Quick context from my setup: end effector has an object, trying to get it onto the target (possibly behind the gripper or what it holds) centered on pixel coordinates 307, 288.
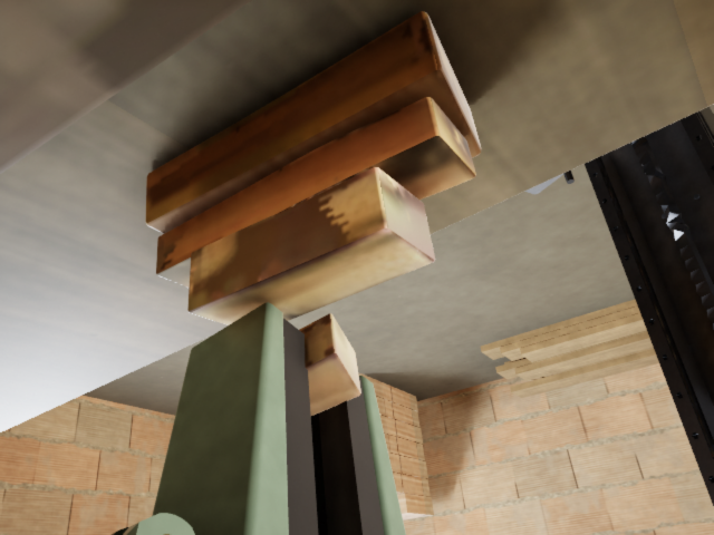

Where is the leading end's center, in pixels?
[306, 348]
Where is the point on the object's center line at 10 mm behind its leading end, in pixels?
[309, 385]
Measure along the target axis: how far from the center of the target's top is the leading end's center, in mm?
3.9 mm
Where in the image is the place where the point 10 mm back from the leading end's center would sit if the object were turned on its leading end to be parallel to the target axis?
[309, 392]
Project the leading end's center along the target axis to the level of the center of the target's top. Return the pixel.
[305, 332]
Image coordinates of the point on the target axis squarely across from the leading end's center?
[308, 306]
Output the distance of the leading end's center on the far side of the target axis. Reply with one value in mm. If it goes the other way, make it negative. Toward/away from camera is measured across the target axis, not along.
+21.4
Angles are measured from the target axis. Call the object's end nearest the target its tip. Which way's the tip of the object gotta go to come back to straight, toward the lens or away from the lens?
Toward
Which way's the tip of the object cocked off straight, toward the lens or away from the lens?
Away
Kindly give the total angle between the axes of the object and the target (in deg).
19 deg
